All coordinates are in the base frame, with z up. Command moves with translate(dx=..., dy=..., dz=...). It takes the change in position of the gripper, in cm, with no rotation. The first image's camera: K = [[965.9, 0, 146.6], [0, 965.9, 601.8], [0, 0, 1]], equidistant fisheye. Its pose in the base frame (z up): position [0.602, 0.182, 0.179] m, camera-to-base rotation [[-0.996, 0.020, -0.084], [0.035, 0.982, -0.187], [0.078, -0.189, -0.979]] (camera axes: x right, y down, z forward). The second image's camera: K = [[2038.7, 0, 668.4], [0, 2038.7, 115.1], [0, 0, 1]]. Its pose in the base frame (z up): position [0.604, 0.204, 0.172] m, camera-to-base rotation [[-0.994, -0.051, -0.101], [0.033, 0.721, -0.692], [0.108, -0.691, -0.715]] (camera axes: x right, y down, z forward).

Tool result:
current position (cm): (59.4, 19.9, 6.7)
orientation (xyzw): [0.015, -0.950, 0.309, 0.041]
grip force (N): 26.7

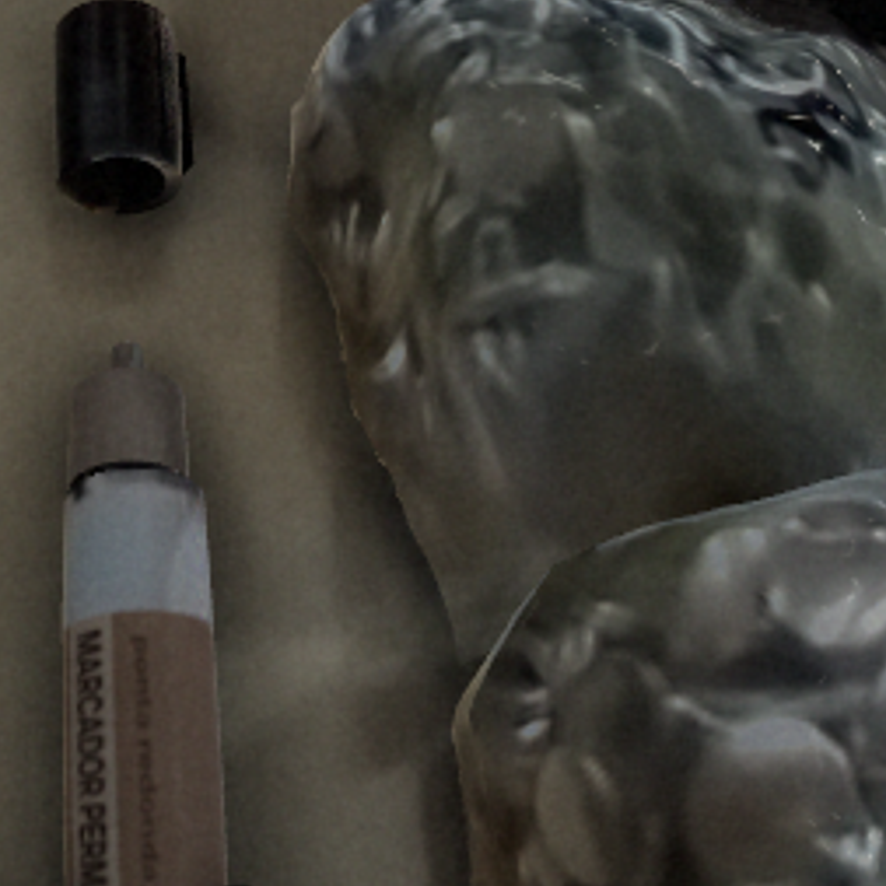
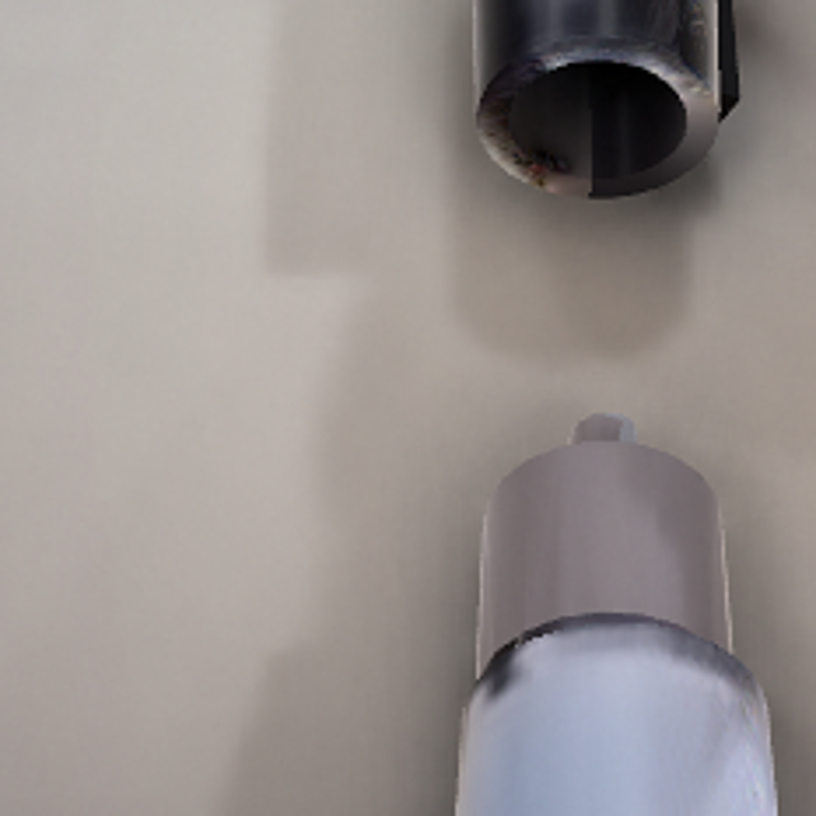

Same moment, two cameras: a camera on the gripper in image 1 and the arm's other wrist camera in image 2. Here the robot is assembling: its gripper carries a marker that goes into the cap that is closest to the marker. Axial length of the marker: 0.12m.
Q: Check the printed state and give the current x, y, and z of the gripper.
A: (59.4, 19.9, 6.7)
